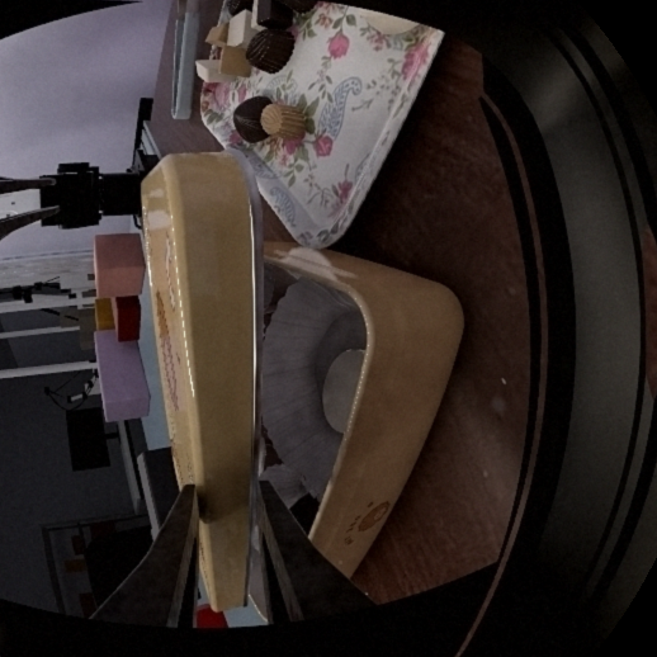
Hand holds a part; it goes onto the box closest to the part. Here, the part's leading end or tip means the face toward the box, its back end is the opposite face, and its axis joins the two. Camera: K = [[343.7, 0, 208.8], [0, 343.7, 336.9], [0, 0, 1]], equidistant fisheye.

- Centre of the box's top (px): (243, 457)
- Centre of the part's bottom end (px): (210, 404)
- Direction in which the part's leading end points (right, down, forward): [0.97, -0.14, 0.19]
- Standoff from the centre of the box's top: 1.51 cm
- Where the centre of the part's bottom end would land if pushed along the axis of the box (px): (241, 398)
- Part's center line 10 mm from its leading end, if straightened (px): (188, 408)
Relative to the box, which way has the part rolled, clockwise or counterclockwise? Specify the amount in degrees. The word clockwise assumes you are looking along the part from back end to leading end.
0°
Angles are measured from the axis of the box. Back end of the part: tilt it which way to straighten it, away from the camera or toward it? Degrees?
Toward the camera, 9°
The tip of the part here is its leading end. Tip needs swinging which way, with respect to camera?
Away from the camera.
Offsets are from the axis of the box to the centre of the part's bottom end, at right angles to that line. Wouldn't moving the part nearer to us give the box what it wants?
No
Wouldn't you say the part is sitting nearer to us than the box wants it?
Yes
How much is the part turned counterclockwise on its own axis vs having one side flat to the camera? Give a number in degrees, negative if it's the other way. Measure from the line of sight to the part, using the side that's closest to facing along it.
-36
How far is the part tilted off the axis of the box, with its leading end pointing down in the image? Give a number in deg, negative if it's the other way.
1
